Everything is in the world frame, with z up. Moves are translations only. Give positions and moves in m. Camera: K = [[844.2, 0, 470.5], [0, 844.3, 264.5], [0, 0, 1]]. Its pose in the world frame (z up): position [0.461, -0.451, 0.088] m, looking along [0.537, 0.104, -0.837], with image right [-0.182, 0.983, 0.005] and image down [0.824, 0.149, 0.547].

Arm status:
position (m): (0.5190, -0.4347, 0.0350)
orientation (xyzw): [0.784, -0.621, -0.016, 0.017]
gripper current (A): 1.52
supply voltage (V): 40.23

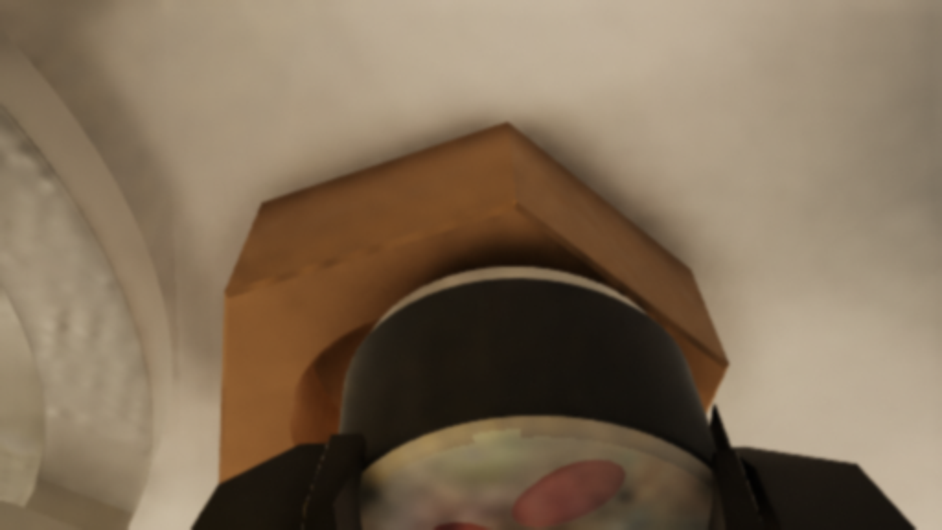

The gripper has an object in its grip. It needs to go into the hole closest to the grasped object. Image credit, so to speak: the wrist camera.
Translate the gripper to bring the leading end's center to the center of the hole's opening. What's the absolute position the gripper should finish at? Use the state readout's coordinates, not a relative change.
(0.5305, -0.4383, 0.0334)

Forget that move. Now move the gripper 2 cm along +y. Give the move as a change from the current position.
(0.0000, 0.0200, 0.0000)

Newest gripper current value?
1.52 A
